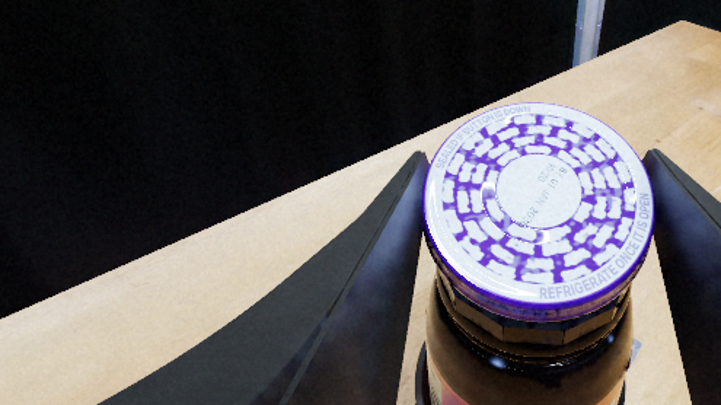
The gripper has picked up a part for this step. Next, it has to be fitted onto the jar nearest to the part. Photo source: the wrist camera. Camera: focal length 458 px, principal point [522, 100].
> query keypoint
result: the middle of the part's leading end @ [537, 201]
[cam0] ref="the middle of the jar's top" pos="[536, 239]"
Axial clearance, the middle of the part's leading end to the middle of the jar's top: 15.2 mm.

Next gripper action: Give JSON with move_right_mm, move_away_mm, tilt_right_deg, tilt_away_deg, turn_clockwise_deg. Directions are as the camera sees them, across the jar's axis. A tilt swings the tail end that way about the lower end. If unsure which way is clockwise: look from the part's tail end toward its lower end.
{"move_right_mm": 0.6, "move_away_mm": -0.5, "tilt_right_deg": -1, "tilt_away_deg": 17, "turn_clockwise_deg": 0}
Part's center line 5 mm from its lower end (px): [538, 192]
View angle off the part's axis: 30 deg
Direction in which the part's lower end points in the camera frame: [-0.04, 0.68, 0.74]
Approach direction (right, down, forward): [-0.05, 0.86, 0.51]
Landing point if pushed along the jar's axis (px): [534, 238]
